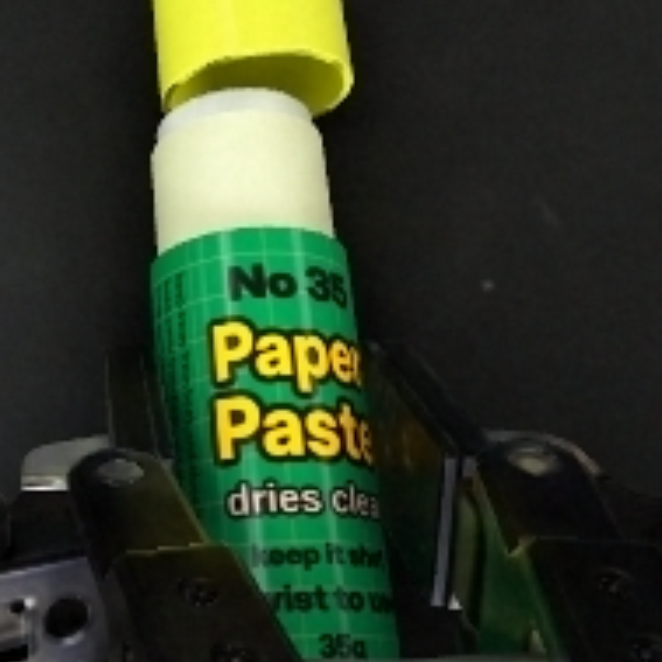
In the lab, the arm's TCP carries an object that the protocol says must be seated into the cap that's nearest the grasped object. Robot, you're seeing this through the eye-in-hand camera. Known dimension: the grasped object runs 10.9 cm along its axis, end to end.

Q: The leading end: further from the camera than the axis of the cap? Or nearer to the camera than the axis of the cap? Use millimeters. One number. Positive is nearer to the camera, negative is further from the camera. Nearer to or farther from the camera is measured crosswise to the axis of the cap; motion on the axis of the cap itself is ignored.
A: -1.7
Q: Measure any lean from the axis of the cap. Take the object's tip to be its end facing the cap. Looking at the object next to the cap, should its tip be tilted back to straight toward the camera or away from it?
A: Its tip should be tilted back toward the camera.
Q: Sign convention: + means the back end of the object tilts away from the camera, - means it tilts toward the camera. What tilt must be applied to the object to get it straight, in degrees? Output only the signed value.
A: +4.2
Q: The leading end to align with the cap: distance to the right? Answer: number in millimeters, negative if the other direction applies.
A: +4.1
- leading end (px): (233,126)
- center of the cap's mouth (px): (255,96)
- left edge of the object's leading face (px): (157,135)
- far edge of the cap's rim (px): (259,131)
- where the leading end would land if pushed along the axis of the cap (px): (230,104)
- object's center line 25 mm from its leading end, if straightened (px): (249,271)
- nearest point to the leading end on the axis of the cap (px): (258,118)
